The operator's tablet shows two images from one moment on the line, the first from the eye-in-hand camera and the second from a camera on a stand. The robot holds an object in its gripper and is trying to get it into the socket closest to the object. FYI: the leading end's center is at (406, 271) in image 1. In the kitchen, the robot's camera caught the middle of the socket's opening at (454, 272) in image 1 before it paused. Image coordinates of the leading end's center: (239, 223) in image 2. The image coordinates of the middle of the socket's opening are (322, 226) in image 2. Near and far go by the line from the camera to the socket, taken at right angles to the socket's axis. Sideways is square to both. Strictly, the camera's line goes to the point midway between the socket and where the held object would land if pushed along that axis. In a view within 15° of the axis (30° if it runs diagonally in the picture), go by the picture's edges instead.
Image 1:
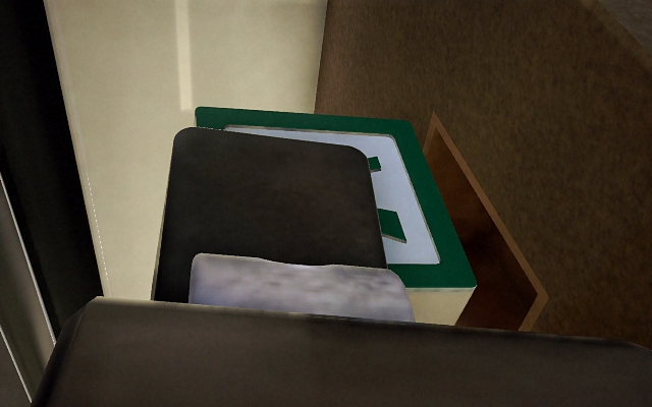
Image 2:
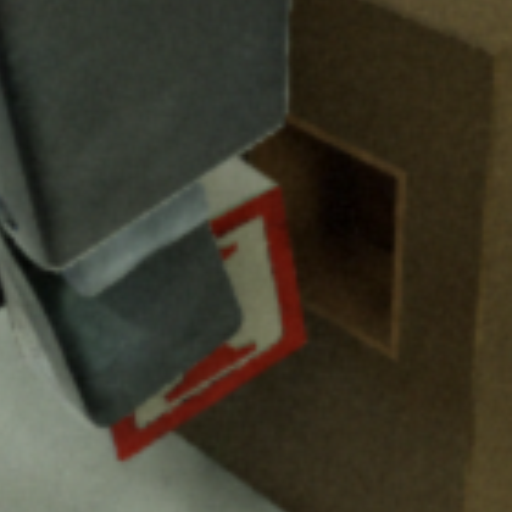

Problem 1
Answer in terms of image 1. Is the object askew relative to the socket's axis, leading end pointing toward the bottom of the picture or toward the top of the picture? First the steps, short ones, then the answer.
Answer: Leading end at (406, 271)
10 mm back along its center line: (336, 271)
If it were straight, that would be at (337, 285)
The difference has a component of 14.2 px toward the top of the picture
At about 7.51 px/mm, that's 14.2 / 7.51 = 1.9 mm
Its tail end leans asin(1.9 / 10) = 11° that way, so its leading end points toward the bottom of the picture
So: down
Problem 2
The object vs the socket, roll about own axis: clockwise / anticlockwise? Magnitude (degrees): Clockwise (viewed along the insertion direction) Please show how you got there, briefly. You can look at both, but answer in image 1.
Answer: Across its leading end, its midline runs from (381, 197) to (436, 362)
Matched to the socket, that would run from (382, 194) to (435, 365)
So it's rolled about 2° anticlockwise
So: 2° anticlockwise
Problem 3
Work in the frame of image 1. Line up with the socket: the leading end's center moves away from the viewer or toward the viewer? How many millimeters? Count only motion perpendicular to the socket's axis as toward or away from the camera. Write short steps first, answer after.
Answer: Image 1: leading end at (406, 271), socket at (454, 272)
Image 2: leading end at (239, 223), socket at (322, 226)
Let g be the gap along the axis, d the offset away from image 1's camera, and s the offset downward in image 1
s ≈ -1.5 mm
In image 1 it looks 6.4 mm out along the axis: 0.9 g + 0.43 d = 6.4
In image 2 it looks -6.5 mm across the axis (down is positive): 0.97 d - 0.25 s = -6.5
Solving: g = 10.5 mm, d = -7.1 mm
So: 7.1 mm away
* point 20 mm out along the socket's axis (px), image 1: (329, 298)
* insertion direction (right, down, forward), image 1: [0.95, -0.16, 0.28]
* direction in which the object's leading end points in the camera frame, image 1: [0.96, 0.03, 0.28]
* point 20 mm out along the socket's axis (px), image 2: (215, 285)
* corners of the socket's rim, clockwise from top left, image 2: (255, 106), (398, 177), (390, 349), (255, 268)
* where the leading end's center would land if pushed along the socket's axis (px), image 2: (292, 196)
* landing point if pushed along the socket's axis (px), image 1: (473, 257)
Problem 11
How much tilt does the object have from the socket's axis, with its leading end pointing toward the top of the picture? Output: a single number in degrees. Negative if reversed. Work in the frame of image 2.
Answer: 1
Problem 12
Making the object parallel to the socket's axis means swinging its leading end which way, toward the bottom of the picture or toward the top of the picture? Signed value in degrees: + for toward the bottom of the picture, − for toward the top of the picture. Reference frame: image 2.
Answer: 1
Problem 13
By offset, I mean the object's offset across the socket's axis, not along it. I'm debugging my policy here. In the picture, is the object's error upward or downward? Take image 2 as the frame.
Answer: Upward
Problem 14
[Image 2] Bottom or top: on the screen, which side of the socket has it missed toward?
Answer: top
